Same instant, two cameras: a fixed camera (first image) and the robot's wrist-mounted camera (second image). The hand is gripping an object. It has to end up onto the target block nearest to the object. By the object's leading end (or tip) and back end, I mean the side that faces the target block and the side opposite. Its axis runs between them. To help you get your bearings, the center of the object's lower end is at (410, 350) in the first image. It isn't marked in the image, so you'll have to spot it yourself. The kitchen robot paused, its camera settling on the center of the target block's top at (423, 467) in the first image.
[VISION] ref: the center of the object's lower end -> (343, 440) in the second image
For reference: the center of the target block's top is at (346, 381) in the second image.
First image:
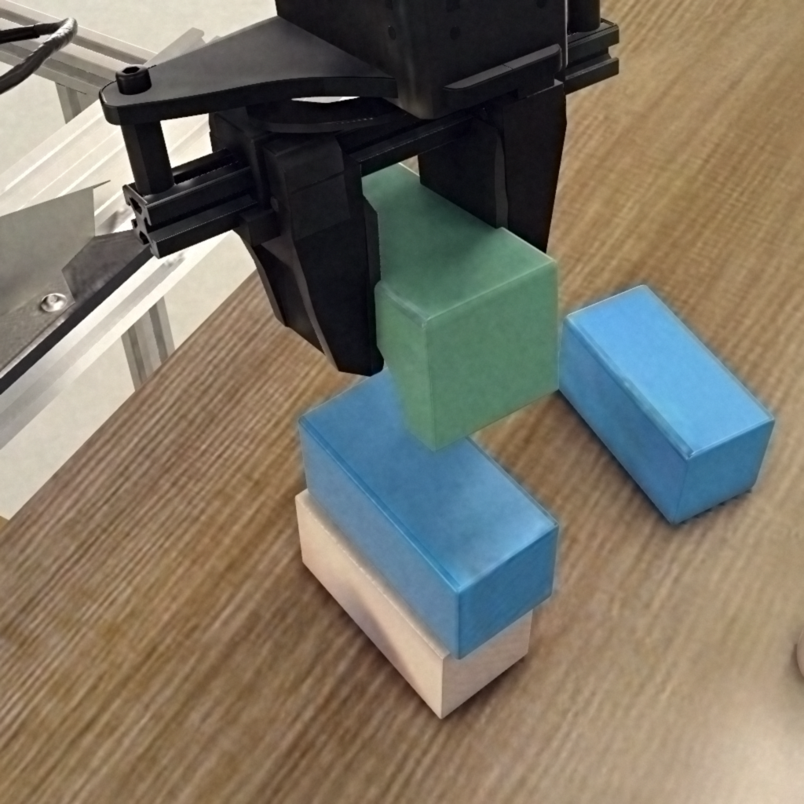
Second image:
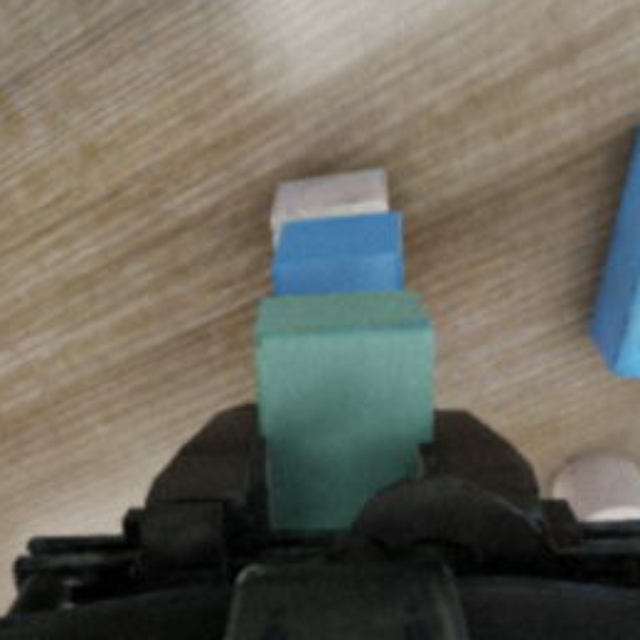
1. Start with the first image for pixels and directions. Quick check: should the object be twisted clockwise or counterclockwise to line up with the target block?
counterclockwise
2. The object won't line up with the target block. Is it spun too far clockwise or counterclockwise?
It's spun 3° too far clockwise.
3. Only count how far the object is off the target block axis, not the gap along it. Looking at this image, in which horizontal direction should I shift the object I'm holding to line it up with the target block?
To the right.
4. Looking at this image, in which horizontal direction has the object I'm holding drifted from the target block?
To the left.
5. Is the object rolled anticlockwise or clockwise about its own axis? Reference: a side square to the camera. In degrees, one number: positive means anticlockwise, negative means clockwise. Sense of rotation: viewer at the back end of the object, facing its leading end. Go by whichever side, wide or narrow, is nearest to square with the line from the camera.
+30
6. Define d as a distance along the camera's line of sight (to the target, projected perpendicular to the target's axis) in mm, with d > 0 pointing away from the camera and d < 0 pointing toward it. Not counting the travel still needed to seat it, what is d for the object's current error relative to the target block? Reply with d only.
3.8
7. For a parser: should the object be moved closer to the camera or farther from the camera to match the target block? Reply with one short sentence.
It should be moved closer to the camera.
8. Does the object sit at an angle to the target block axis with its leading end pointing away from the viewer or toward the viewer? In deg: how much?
Toward, 10°
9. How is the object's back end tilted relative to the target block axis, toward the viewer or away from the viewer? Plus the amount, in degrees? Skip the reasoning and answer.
Away, 10°
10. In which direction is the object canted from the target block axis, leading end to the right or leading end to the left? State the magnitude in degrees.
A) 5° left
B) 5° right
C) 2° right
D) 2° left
B
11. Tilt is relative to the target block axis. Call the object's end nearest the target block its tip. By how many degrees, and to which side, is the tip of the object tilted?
5° to the right
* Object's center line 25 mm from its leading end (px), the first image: (398, 247)
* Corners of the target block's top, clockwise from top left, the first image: (293, 416), (395, 360), (564, 524), (457, 593)
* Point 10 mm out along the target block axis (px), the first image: (423, 439)
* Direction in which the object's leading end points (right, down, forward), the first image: [0.10, 0.78, 0.62]
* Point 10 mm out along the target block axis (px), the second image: (345, 401)
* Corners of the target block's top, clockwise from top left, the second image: (269, 262), (402, 252), (413, 484), (298, 490)
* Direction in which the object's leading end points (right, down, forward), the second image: [0.04, -0.38, 0.92]
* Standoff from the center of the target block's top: 34.2 mm
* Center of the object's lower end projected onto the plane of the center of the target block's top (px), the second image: (346, 364)
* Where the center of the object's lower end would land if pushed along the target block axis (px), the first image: (412, 454)
